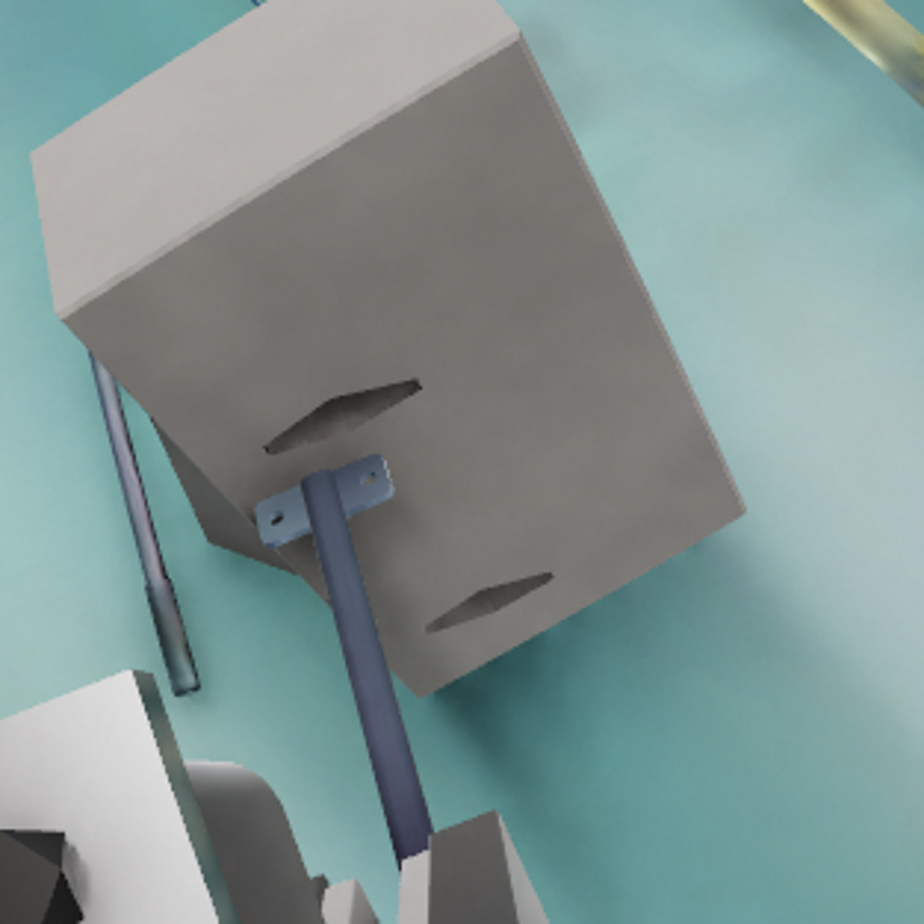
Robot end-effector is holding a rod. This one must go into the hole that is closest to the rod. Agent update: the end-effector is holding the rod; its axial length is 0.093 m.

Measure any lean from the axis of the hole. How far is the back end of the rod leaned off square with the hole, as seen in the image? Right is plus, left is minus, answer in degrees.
-3.9°

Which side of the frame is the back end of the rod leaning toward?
Left

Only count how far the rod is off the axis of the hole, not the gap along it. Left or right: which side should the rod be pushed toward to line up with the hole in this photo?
right

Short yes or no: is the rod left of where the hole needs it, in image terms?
Yes

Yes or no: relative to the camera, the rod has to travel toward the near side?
Yes

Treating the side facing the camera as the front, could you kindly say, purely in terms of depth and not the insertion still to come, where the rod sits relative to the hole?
Behind it
